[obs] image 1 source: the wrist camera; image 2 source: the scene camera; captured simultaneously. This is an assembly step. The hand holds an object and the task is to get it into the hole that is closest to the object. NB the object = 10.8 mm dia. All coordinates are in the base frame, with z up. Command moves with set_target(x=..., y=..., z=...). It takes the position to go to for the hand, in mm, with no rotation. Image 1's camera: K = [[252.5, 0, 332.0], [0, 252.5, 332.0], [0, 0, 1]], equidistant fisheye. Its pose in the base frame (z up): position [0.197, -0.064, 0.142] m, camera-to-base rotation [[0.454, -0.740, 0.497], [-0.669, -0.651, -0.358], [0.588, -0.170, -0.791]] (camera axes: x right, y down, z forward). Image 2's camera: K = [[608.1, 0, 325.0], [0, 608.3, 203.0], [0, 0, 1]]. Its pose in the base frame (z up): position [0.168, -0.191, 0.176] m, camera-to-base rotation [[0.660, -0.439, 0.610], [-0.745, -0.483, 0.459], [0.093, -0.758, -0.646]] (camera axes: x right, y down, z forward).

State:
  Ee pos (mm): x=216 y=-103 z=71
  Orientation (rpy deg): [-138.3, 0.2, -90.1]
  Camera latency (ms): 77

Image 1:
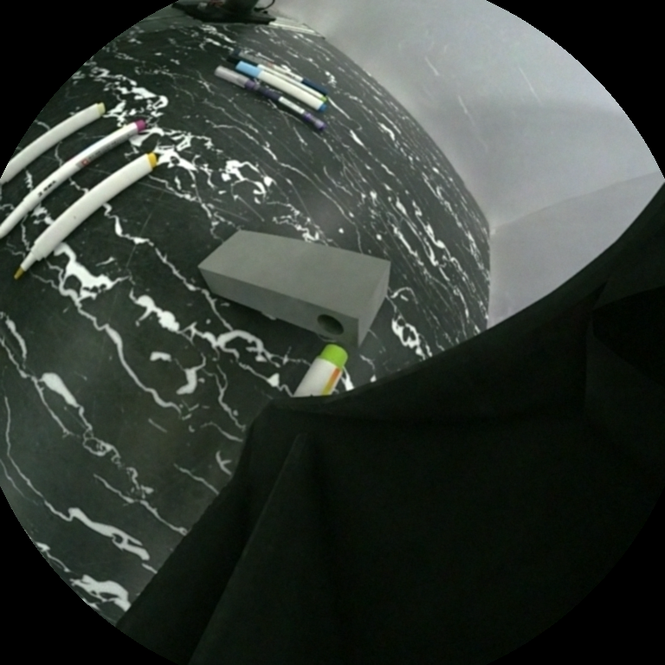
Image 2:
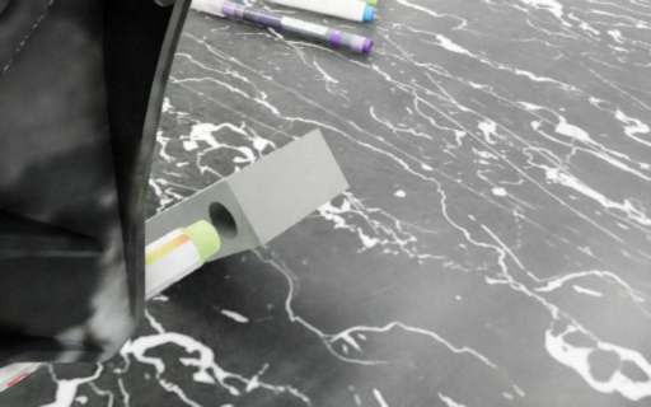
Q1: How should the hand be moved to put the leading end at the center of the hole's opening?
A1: set_target(x=225, y=-97, z=66)

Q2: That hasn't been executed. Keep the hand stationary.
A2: set_target(x=216, y=-103, z=71)
